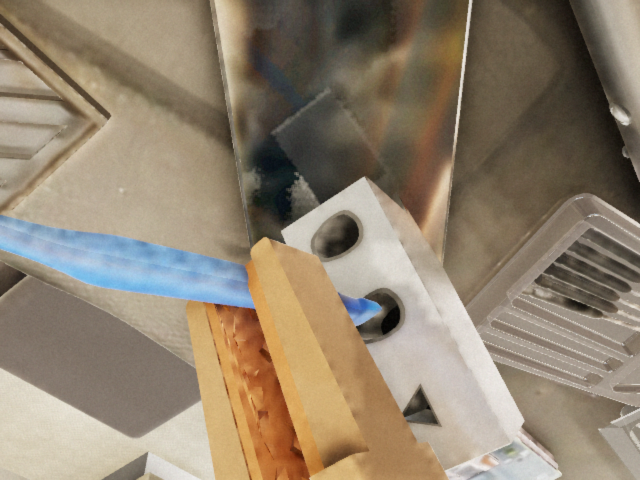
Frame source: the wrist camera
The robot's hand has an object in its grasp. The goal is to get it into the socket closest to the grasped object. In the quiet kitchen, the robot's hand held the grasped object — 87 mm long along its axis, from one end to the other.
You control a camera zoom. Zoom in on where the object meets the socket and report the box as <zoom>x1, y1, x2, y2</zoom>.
<zoom>300, 250, 420, 370</zoom>
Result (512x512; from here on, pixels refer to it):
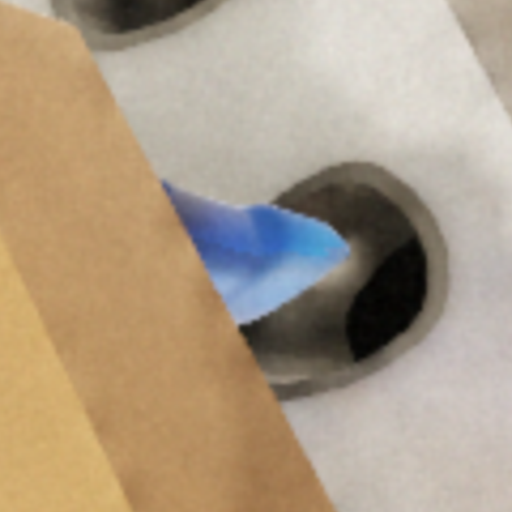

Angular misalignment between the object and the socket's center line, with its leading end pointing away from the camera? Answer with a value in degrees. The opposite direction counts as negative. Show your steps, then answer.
Leading end at x=299, y=279
10 mm back along its center line: x=200, y=259
If it were straight, that would be at x=232, y=265
The difference has a component of 34.1 px farther from the camera
At about 17.88 px/mm, that's 34.1 / 17.88 = 1.9 mm
Its rear end leans asin(1.9 / 10) = 11° that way, so its leading end points closer to the camera
Answer: -11

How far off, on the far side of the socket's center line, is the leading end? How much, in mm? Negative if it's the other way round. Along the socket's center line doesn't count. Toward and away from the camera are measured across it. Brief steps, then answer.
Leading end at x=299, y=279, socket at x=318, y=285
Gap along the axis ≈ 1.9 mm
Pushed straight in, it lands at x=310, y=281
Its miss has a component of 8.0 px farther from the camera
Scale that way ≈ 16.79 px/mm
Offset = 8.0 / 16.79 = 0.5 mm
Answer: +0.5

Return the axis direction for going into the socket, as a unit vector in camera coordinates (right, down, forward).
[0.44, 0.20, 0.88]

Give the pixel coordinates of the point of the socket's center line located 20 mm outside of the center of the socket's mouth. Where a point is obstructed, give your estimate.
x=177, y=257

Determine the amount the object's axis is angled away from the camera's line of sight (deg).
31 degrees

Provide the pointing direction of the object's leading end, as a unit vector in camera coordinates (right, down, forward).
[0.60, 0.22, 0.77]

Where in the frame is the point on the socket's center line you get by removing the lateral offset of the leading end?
x=307, y=282

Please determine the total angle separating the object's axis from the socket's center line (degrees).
11 degrees

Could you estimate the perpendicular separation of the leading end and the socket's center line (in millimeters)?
0.5 mm
